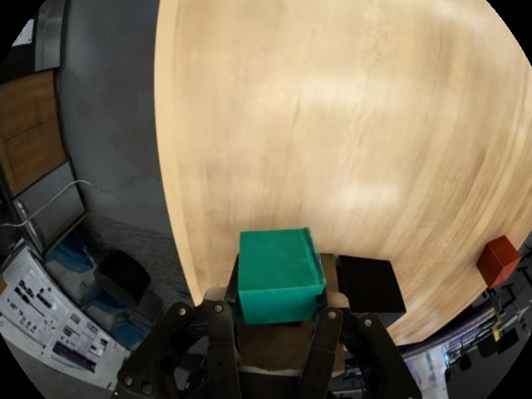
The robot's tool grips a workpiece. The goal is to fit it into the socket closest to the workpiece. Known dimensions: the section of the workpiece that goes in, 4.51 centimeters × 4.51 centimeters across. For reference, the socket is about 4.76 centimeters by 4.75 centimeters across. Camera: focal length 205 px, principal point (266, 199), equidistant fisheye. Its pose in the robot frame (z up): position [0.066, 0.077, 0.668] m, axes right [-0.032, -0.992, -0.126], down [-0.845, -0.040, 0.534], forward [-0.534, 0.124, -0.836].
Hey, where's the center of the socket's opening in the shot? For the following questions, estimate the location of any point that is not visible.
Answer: (275, 299)
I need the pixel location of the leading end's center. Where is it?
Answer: (276, 295)
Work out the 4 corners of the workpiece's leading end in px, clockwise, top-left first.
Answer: (245, 272), (301, 268), (313, 319), (245, 324)
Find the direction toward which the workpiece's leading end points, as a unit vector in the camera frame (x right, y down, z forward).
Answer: [0.00, 0.84, 0.54]
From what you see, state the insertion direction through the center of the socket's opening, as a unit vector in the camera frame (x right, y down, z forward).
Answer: [-0.01, 0.84, 0.54]
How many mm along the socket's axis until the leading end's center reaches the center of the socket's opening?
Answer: 21 mm
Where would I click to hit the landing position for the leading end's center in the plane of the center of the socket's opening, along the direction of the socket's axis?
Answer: (275, 307)
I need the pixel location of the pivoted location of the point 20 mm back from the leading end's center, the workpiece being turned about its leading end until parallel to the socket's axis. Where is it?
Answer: (277, 279)
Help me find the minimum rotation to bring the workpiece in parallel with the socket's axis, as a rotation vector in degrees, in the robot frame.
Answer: [0, 0, -1]
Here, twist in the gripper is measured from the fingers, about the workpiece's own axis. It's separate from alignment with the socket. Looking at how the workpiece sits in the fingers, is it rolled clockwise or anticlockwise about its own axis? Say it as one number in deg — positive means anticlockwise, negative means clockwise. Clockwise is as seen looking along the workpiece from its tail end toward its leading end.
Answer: 9
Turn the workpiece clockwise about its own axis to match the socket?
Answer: Yes
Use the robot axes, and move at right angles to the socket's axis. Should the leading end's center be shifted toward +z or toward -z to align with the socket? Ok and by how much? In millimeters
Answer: -z, 8 mm
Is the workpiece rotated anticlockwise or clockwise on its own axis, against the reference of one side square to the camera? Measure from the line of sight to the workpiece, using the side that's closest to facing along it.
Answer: Anticlockwise
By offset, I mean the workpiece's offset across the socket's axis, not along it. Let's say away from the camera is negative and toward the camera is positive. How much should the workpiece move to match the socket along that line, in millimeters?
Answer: -8 mm
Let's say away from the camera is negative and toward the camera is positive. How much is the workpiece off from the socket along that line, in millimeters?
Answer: +8 mm
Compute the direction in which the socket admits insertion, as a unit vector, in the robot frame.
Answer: [-1.00, 0.04, 0.00]
